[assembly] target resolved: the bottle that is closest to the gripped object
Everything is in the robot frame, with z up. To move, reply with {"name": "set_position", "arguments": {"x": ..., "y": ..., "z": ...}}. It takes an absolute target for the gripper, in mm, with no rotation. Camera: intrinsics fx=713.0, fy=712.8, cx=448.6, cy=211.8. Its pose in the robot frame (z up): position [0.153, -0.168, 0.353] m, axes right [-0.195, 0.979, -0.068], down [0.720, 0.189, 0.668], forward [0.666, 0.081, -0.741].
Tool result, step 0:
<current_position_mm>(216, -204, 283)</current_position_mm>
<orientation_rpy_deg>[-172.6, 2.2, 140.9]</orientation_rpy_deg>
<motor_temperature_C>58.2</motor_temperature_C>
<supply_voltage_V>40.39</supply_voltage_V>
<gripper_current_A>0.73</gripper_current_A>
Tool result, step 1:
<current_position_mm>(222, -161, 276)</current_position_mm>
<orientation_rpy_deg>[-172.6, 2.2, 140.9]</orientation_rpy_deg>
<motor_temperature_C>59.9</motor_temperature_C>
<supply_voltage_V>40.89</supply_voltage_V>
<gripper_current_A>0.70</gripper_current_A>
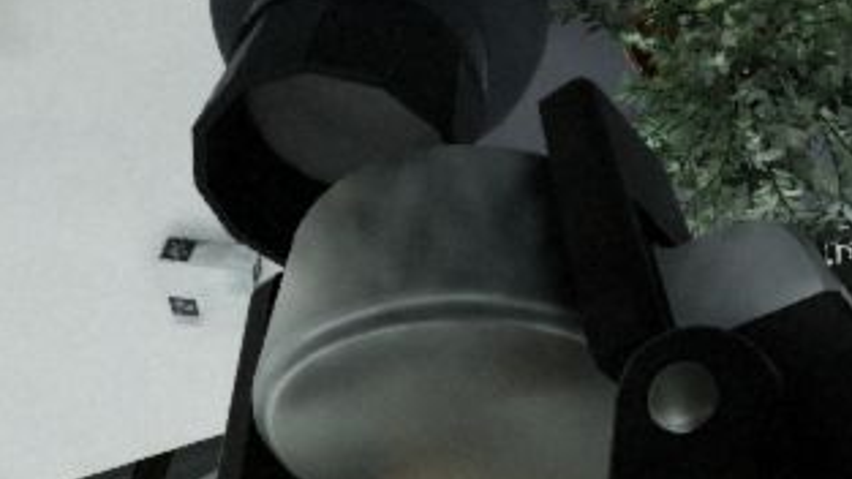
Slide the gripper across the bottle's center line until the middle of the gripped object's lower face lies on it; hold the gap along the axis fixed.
{"name": "set_position", "arguments": {"x": 223, "y": -184, "z": 276}}

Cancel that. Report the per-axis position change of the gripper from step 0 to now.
(6, 43, -7)

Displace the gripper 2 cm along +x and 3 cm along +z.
{"name": "set_position", "arguments": {"x": 242, "y": -161, "z": 306}}

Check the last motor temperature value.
59.9 C
